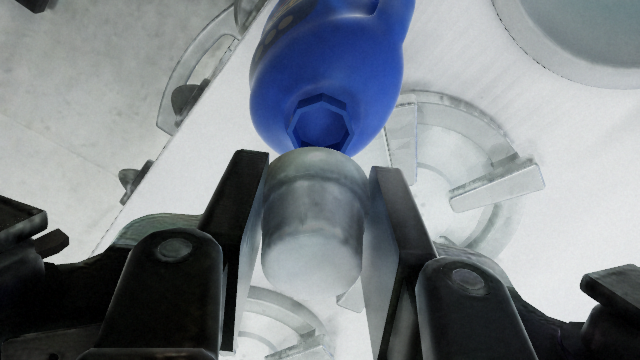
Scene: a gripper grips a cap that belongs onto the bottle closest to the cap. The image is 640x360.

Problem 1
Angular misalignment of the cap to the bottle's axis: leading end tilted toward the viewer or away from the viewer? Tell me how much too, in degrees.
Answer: 4.8° toward
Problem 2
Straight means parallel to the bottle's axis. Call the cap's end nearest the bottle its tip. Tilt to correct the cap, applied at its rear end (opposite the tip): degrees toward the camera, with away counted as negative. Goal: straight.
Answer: 4.8°
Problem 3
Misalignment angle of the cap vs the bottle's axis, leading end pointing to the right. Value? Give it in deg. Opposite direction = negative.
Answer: -0.9
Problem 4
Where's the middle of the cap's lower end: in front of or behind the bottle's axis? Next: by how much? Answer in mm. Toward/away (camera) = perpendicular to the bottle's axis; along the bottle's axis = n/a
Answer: 3.7 mm in front
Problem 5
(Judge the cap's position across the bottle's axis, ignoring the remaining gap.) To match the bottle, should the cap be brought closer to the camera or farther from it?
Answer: Farther
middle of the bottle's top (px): (320, 133)
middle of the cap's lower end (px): (314, 191)
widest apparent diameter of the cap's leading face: 111 px
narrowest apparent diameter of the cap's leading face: 87 px
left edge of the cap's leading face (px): (259, 188)
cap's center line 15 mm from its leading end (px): (312, 237)
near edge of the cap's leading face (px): (317, 144)
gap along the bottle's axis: 36.9 mm
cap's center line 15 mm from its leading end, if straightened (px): (312, 232)
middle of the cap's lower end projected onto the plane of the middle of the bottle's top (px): (319, 121)
